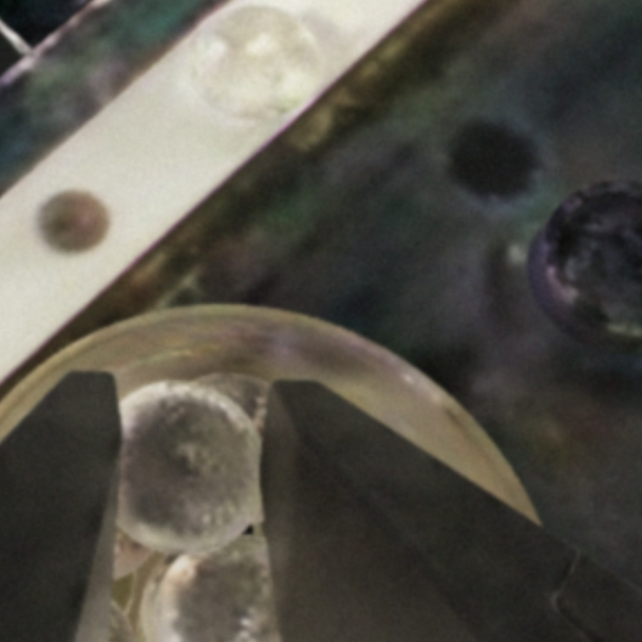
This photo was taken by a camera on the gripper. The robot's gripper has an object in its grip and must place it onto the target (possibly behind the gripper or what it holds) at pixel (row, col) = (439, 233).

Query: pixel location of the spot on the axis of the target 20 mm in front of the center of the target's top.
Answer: (256,380)

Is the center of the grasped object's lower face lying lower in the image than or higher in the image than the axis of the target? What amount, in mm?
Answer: 5 mm lower

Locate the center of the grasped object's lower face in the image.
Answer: (178,467)

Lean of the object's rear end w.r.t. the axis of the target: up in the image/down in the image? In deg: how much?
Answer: 4° down
